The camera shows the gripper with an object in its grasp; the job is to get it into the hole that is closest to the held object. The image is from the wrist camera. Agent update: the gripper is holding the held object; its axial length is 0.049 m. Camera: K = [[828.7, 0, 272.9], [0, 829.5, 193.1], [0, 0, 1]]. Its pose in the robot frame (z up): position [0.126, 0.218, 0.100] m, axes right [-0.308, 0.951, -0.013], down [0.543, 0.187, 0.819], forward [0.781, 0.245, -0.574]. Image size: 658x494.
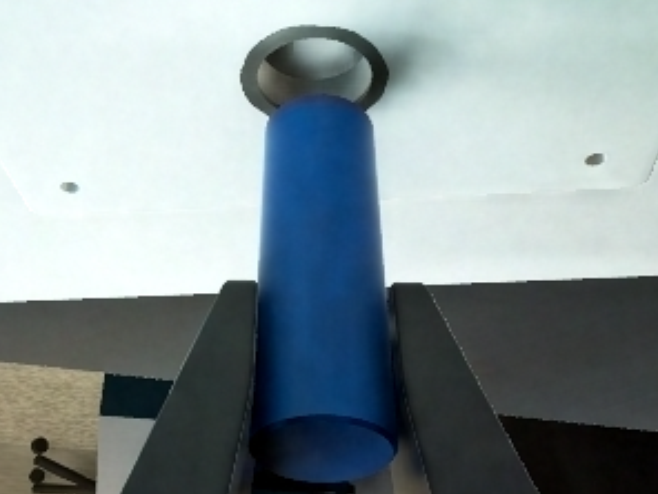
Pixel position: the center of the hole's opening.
(314, 80)
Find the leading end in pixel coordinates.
(319, 133)
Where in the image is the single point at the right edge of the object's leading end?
(374, 132)
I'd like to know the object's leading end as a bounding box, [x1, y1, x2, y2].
[264, 91, 373, 170]
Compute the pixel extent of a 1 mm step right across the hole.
6.7
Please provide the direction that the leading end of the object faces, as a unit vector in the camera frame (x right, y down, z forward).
[0.03, -0.74, 0.67]
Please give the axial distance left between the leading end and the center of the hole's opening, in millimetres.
7
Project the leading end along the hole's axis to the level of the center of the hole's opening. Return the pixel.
(318, 95)
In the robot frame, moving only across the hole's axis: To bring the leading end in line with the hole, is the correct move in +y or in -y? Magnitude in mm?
2 mm -y
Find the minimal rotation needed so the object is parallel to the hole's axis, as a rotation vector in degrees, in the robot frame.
[-3, 6, 0]
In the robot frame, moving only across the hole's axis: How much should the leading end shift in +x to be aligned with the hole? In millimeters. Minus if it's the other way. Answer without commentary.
-3
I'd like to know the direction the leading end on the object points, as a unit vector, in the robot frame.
[0.11, 0.05, -0.99]
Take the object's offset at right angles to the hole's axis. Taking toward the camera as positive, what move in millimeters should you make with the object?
3 mm
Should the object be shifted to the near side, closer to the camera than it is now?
Yes
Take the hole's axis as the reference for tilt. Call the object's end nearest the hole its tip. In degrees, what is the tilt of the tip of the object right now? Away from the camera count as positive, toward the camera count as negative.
+7°
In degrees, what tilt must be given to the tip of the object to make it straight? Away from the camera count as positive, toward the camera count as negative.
-7°
